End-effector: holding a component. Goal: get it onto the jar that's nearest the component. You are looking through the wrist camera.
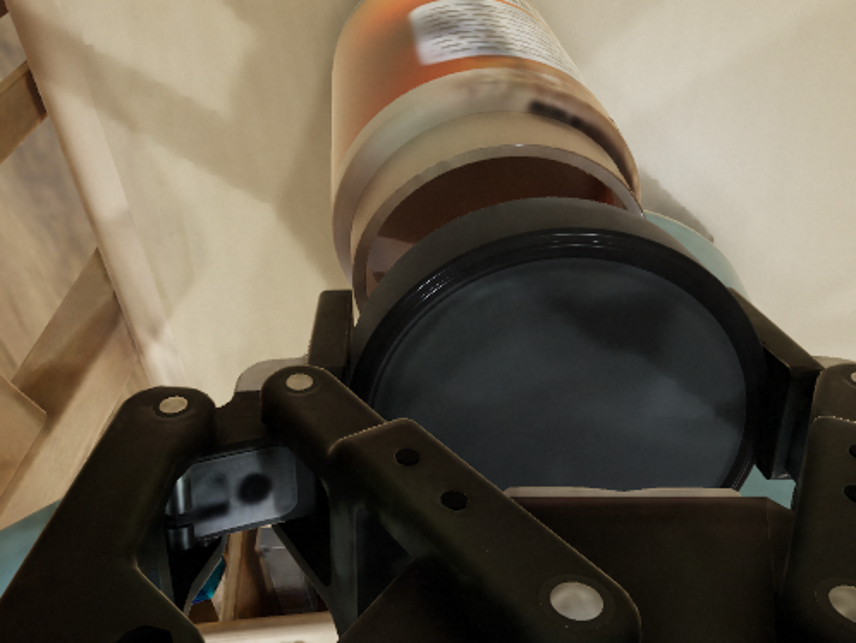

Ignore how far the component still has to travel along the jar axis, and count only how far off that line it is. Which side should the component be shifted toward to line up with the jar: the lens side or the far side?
the lens side

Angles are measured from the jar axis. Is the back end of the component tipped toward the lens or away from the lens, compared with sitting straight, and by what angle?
Toward the lens, 15°

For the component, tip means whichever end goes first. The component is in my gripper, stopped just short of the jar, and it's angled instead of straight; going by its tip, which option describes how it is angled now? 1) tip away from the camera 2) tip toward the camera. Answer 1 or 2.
1

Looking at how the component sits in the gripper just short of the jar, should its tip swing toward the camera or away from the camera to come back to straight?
Its tip should swing 15° toward the camera.

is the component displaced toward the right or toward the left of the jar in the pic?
toward the right

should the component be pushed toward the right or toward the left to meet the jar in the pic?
toward the left

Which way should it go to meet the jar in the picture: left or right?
Left
